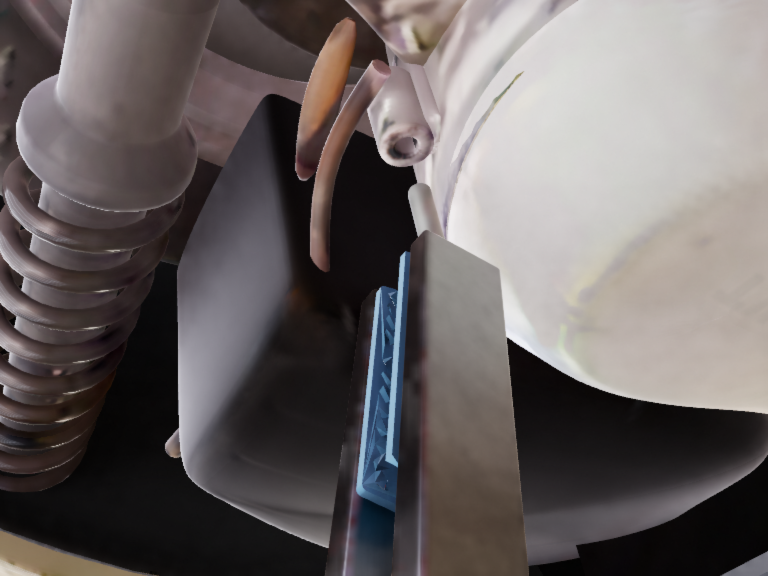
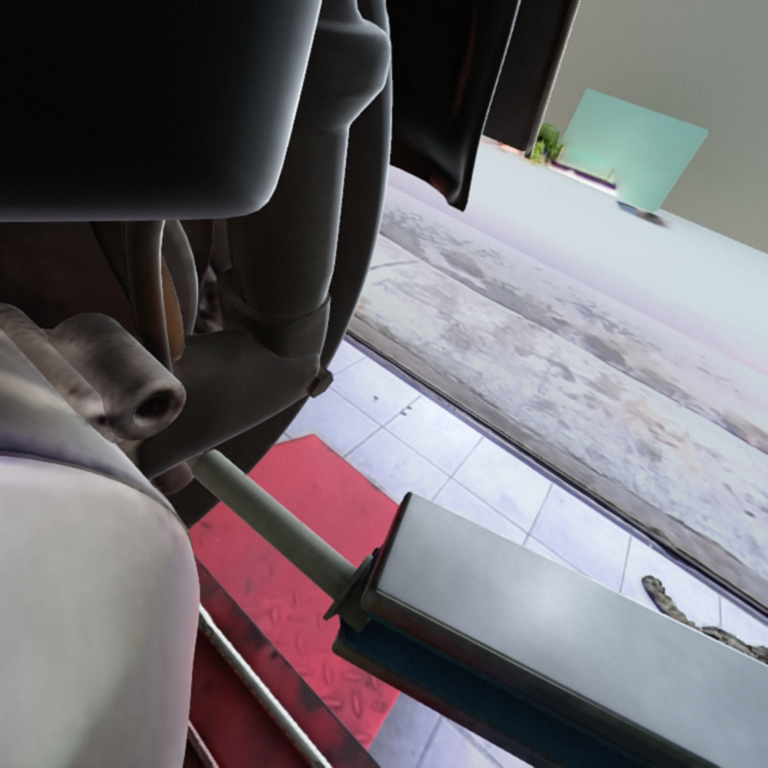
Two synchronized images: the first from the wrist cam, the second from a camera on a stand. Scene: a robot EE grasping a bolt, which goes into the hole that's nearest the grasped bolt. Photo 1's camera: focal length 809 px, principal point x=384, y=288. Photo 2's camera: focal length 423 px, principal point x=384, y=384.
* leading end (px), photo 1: x=419, y=190
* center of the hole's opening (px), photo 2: x=152, y=411
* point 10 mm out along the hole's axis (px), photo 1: x=415, y=173
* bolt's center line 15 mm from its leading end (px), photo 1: x=429, y=230
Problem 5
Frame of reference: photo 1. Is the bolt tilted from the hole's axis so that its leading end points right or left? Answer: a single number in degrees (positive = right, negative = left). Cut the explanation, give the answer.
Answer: 1.0
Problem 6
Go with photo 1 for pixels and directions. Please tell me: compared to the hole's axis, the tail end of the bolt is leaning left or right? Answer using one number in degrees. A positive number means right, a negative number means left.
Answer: -1.0
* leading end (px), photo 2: x=202, y=460
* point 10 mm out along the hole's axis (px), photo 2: x=182, y=442
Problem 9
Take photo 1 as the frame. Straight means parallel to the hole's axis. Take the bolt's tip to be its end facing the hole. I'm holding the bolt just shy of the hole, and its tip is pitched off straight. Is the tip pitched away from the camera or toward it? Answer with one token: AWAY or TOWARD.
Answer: AWAY
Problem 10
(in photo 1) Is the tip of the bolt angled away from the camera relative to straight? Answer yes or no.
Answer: yes
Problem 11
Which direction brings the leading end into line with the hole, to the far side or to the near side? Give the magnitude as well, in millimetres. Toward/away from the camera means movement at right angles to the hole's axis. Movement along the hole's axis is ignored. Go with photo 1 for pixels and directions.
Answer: near side, 0.1 mm
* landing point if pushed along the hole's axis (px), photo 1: x=406, y=147
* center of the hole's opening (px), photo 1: x=407, y=147
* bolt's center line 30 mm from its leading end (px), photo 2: x=327, y=568
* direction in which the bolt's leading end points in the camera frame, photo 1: [-0.14, -0.71, 0.69]
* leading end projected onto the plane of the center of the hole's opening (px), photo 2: x=152, y=410
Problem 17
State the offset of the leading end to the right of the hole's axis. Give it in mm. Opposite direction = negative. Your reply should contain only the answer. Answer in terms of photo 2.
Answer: 0.2
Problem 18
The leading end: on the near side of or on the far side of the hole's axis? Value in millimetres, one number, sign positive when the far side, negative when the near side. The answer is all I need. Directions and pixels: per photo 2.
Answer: -0.2
